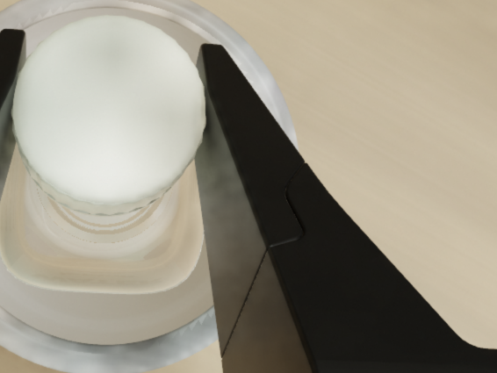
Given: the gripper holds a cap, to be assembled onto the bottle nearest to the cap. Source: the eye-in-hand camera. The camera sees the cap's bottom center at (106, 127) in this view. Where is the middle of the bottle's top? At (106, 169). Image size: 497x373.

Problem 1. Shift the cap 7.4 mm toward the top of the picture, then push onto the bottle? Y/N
No. That move goes the wrong way. Swing the cap's tail end 7 degrees toward the bottom of the picture, pivoting on its bottom. Shift the cap 7.4 mm toward the bottom of the picture. Then push it straight on.
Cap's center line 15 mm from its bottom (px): (109, 111)
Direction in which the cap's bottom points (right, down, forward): [-0.13, 0.28, 0.95]
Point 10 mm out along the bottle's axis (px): (106, 168)
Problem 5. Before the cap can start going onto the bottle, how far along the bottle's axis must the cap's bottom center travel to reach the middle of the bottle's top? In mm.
Can't tell exactly from nearly end-on: roughly 7 to 25 mm. A look from the side would settle it.
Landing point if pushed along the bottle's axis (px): (105, 131)
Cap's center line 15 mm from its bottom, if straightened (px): (107, 121)
